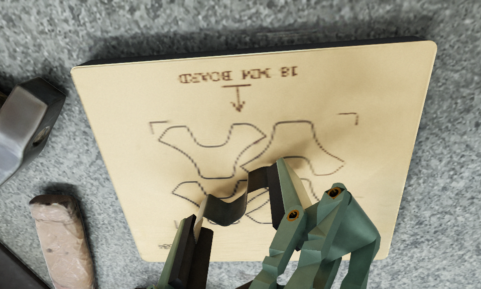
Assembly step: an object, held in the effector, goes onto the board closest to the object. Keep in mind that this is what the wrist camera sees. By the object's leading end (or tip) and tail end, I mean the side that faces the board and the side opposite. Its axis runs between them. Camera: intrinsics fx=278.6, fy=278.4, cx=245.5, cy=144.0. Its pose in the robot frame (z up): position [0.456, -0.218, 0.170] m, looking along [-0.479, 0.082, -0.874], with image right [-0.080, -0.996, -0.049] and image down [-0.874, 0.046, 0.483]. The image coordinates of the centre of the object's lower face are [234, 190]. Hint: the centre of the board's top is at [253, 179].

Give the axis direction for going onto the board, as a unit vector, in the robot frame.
[0.00, 0.00, -1.00]

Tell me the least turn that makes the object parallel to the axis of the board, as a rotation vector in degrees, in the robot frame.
[0, -3, 0]

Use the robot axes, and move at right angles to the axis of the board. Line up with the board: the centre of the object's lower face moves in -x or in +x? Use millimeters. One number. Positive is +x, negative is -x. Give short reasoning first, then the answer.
Move right ≈ 12.7 mm, along [-0.16, -0.99, 0.00]
Move away from the camera ≈ -8.1 mm, along [-0.99, 0.16, 0.00]
x: 12.7 × -0.16 + -8.1 × -0.99 = 6.0 mm
Answer: 6.0

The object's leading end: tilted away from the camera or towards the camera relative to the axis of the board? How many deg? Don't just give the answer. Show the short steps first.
Leading end at [234, 190]
20 mm back along its center line: [231, 209]
If it were straight, that would be at [231, 210]
The difference has a component of 1.4 px towards the camera
At about 1.22 px/mm, that's 1.4 / 1.22 = 1.1 mm
Its tail end leans asin(1.1 / 20) = 3° that way, so its leading end points away from the camera
Answer: Away, 3 deg

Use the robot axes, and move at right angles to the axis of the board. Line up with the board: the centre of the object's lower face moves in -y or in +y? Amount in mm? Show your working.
Move right ≈ 12.7 mm, along [-0.16, -0.99, 0.00]
Move away from the camera ≈ -8.1 mm, along [-0.99, 0.16, 0.00]
y: 12.7 × -0.99 + -8.1 × 0.16 = -13.9 mm
Answer: -y, 13.9 mm

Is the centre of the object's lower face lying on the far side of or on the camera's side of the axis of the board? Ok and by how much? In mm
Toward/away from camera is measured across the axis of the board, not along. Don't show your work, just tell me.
Far side, 8.1 mm

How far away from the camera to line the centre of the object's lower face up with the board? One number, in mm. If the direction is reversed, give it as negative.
-8.1

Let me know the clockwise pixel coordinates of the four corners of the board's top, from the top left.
[66, 66], [440, 38], [387, 260], [142, 263]

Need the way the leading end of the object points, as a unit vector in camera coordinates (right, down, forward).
[0.05, -0.43, 0.90]

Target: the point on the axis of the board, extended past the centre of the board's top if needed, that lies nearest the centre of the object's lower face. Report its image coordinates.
[253, 182]

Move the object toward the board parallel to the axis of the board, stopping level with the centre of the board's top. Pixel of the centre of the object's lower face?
[234, 187]
